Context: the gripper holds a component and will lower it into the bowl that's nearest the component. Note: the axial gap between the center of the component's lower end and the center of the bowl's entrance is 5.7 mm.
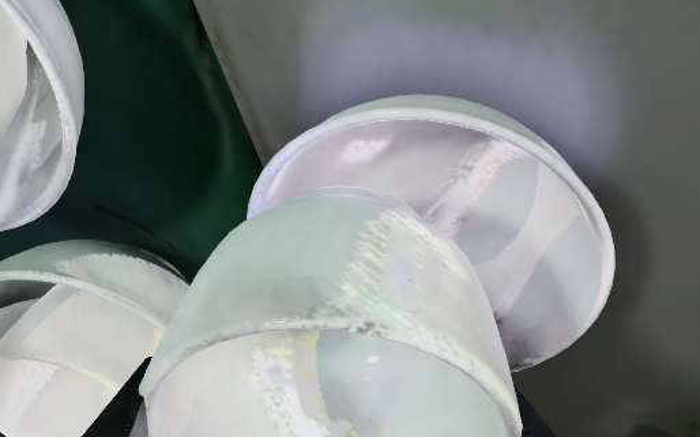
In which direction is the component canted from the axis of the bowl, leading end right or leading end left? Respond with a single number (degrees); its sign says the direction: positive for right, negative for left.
-8.0

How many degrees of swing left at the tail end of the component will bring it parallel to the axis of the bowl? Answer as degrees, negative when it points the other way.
8.0

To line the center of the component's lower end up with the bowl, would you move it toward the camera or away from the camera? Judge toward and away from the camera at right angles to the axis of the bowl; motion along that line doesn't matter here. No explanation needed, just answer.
away

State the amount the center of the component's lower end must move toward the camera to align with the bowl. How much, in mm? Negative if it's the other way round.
-3.3
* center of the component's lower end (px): (347, 252)
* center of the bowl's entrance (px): (422, 264)
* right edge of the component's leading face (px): (436, 266)
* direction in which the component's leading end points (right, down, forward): [0.05, -0.62, 0.78]
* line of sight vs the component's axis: 45.4°
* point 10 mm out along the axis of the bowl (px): (416, 294)
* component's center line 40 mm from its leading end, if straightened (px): (303, 396)
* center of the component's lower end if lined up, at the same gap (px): (419, 281)
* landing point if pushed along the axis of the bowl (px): (352, 236)
